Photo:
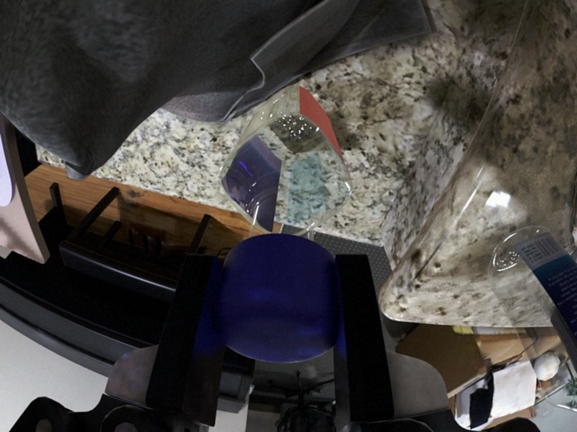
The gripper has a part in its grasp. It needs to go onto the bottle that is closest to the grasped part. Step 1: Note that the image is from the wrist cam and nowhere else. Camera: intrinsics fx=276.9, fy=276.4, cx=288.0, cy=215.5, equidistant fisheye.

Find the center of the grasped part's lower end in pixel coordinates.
[281, 276]

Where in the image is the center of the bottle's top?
[281, 241]

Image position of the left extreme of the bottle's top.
[248, 238]

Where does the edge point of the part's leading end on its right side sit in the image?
[338, 280]

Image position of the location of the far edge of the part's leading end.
[278, 308]

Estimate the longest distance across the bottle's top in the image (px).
65

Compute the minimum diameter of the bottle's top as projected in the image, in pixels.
50

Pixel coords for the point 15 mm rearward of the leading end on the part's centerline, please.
[276, 324]

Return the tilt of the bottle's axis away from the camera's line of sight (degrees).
40

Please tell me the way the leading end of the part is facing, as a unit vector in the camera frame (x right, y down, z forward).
[0.06, -0.60, 0.80]

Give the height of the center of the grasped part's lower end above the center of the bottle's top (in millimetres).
31.7

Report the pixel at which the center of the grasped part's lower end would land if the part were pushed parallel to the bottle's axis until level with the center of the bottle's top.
[285, 210]

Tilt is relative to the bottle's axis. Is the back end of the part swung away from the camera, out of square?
Yes

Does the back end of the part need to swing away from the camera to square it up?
No

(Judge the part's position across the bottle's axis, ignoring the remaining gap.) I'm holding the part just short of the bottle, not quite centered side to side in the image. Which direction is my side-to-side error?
Rightward.

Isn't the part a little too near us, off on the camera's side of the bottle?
Yes

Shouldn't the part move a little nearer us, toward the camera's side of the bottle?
No

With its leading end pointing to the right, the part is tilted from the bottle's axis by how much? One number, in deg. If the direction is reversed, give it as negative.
2

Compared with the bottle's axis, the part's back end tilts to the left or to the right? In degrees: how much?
2° left
